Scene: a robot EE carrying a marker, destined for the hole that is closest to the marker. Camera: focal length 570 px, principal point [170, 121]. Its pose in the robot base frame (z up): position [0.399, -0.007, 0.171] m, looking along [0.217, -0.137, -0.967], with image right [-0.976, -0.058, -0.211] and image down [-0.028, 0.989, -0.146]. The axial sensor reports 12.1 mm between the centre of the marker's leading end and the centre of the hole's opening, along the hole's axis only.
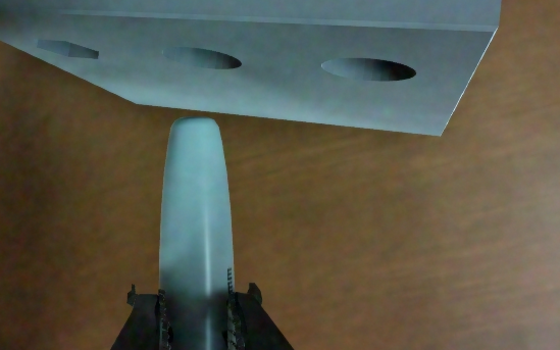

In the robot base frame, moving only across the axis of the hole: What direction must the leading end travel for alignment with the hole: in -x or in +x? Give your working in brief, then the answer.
Move right ≈ -0.4 mm, along [-0.98, 0.10, -0.19]
Move away from the camera ≈ 8.9 mm, along [0.19, -0.02, -0.98]
x: -0.4 × -0.98 + 8.9 × 0.19 = 2.1 mm
Final answer: +x
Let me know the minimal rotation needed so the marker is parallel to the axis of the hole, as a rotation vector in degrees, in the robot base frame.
[5, 0, -9]
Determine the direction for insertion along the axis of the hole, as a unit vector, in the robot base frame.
[-0.11, -0.99, 0.00]
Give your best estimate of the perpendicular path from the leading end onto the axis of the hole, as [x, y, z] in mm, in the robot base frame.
[2.1, -0.2, -8.7]
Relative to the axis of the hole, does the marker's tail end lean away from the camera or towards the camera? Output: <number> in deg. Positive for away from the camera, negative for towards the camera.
3
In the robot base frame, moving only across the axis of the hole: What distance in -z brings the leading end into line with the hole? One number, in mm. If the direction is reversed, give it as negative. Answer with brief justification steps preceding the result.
Move right ≈ -0.4 mm, along [-0.98, 0.10, -0.19]
Move away from the camera ≈ 8.9 mm, along [0.19, -0.02, -0.98]
z: -0.4 × -0.19 + 8.9 × -0.98 = -8.6 mm
Final answer: 8.6
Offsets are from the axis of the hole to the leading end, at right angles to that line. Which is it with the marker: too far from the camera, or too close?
Too close to the camera, 8.9 mm.
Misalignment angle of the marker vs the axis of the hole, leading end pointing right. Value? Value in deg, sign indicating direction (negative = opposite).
-10
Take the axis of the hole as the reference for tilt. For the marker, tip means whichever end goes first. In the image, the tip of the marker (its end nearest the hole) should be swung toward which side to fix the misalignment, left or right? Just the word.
right
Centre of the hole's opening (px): [201, 58]
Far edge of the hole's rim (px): [200, 67]
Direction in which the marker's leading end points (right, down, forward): [-0.01, -1.00, 0.07]
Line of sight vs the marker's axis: 86 deg
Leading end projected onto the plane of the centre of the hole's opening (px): [205, 47]
